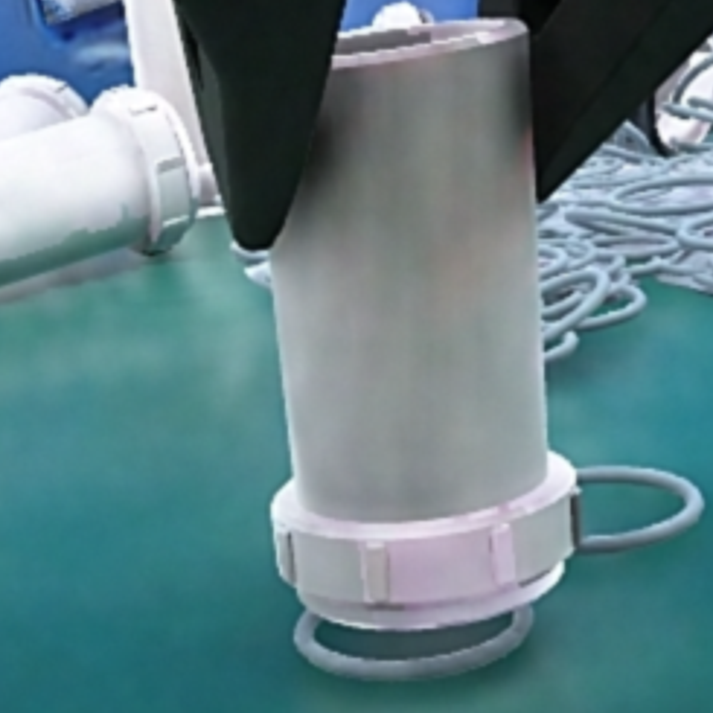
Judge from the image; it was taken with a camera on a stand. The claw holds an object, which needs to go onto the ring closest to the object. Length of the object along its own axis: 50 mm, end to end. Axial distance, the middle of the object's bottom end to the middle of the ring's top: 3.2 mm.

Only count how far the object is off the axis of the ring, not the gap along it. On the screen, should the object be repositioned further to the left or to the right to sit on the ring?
It should be repositioned further to the left.
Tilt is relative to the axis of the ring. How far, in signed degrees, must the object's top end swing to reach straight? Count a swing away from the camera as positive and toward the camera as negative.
-2°
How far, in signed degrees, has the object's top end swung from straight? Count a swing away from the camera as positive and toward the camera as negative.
+2°
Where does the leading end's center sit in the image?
(429, 583)
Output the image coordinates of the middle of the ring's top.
(412, 616)
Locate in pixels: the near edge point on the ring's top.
(415, 666)
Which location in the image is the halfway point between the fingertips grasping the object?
(375, 177)
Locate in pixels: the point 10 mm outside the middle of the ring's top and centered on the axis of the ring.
(404, 522)
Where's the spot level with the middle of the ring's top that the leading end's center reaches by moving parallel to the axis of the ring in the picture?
(431, 612)
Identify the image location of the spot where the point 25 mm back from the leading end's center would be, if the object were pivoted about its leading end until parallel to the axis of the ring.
(411, 334)
